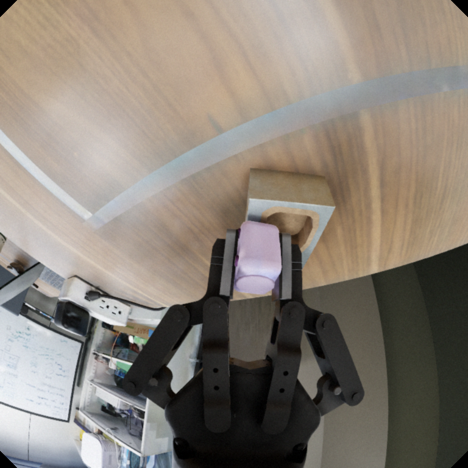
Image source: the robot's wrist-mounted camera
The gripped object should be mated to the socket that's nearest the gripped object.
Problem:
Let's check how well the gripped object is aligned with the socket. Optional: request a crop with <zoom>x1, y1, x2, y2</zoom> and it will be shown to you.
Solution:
<zoom>160, 130, 360, 330</zoom>
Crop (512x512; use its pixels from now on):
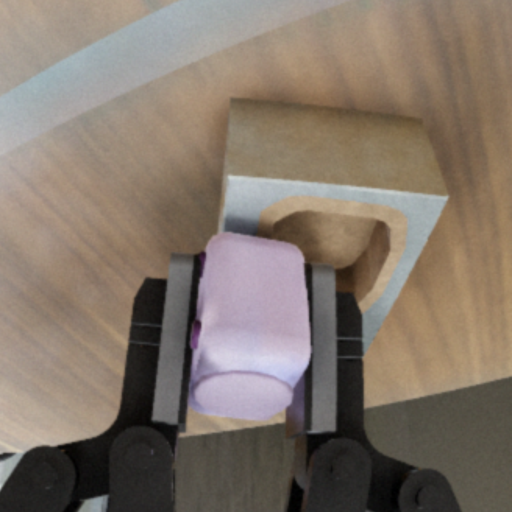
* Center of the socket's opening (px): (324, 266)
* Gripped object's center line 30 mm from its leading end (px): (243, 384)
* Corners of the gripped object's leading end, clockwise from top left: (215, 225), (301, 238), (270, 312), (196, 303)
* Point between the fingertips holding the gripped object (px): (247, 300)
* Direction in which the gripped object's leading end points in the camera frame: [0.07, -0.77, 0.63]
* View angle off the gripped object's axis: 51 degrees
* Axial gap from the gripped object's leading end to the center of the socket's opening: 5.1 mm
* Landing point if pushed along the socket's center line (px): (245, 256)
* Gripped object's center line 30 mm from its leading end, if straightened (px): (242, 386)
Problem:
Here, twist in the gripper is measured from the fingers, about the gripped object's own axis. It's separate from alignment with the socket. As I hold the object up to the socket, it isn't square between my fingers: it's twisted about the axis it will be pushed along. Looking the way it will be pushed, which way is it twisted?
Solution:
Clockwise
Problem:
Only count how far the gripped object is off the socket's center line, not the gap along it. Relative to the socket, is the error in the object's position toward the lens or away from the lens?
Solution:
Toward the lens
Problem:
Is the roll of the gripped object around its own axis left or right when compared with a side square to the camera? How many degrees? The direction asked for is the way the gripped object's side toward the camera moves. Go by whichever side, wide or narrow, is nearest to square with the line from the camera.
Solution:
Right, 11 degrees
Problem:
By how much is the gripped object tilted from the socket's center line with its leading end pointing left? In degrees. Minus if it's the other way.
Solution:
0
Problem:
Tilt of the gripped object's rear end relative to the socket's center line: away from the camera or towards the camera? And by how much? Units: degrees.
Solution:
Towards, 1 degree
